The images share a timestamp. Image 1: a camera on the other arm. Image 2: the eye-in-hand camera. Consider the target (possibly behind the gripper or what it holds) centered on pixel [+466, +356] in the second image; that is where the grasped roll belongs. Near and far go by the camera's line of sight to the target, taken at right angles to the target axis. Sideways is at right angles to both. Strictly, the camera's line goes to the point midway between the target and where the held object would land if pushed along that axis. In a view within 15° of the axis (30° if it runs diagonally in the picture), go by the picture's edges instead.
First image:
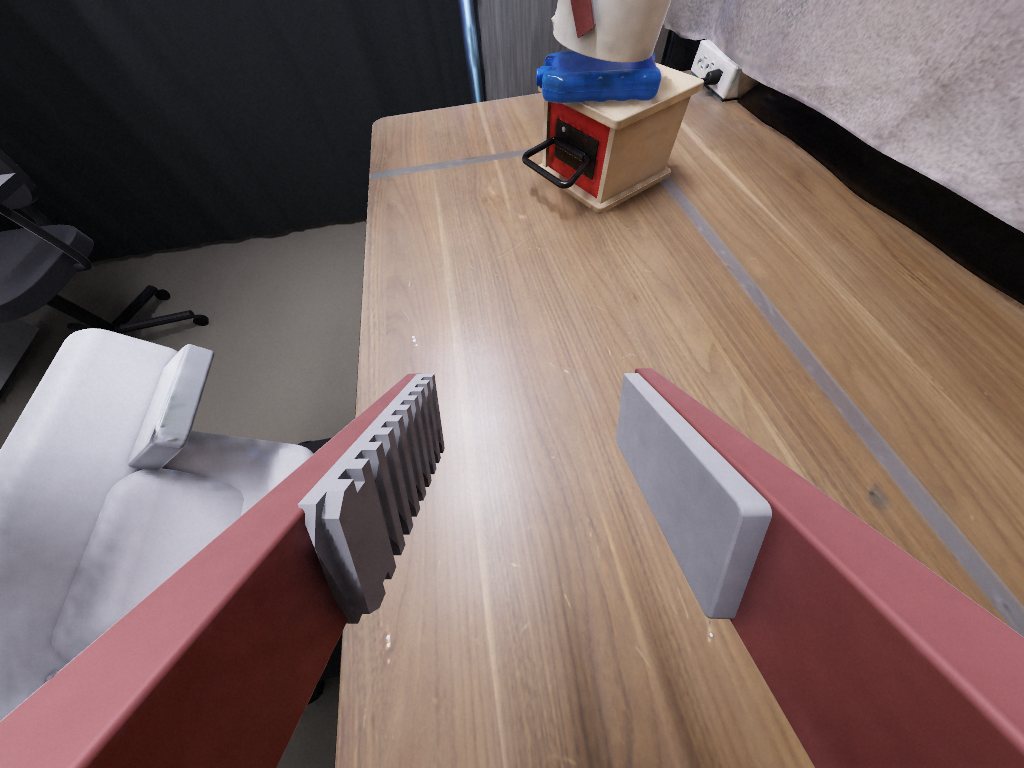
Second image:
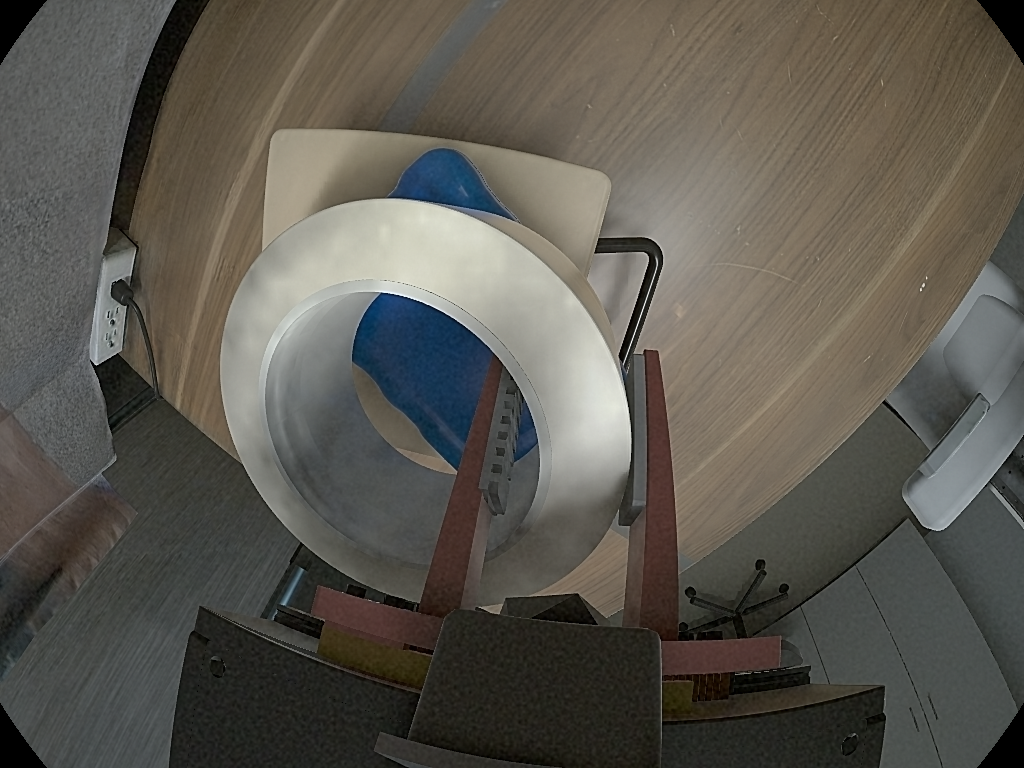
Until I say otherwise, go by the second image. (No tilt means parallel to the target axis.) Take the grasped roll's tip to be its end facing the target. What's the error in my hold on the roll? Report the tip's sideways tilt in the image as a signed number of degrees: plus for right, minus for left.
8°
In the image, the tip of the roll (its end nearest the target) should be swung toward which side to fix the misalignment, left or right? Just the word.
left
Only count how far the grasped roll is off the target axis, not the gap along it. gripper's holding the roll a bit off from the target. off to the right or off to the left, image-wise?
to the left
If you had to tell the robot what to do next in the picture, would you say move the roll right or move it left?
I'd say move it right.
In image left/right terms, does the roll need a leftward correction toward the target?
No
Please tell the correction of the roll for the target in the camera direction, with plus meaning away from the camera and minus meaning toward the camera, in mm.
-5.4 mm
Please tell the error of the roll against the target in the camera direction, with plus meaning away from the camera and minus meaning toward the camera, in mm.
+5.4 mm
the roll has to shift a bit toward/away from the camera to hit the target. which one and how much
toward, 5.4 mm
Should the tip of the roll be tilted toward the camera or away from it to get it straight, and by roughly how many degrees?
Toward the camera, 3°
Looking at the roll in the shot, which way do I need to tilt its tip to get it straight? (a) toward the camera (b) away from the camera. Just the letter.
a
